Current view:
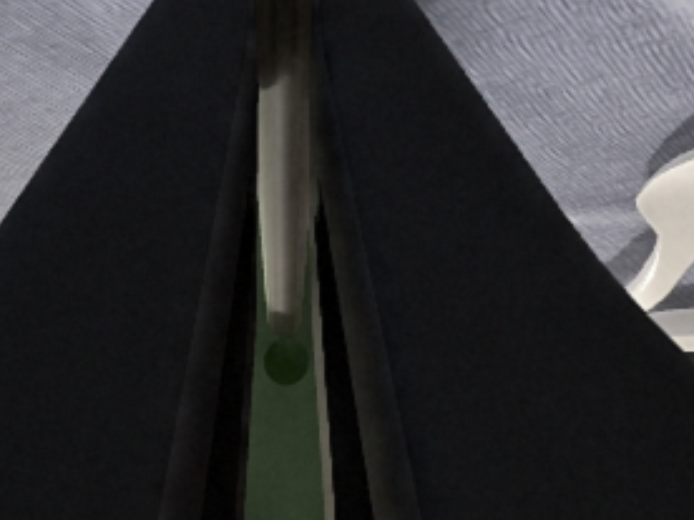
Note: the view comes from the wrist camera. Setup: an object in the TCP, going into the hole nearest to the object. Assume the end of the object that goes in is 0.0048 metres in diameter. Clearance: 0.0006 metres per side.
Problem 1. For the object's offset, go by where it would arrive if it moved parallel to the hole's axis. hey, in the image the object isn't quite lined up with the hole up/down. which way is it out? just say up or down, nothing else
up

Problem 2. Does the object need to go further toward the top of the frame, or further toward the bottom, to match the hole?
Further toward the bottom

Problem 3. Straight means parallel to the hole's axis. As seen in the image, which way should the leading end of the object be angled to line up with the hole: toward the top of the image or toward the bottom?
bottom

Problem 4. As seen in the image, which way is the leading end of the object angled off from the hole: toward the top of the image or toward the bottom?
top
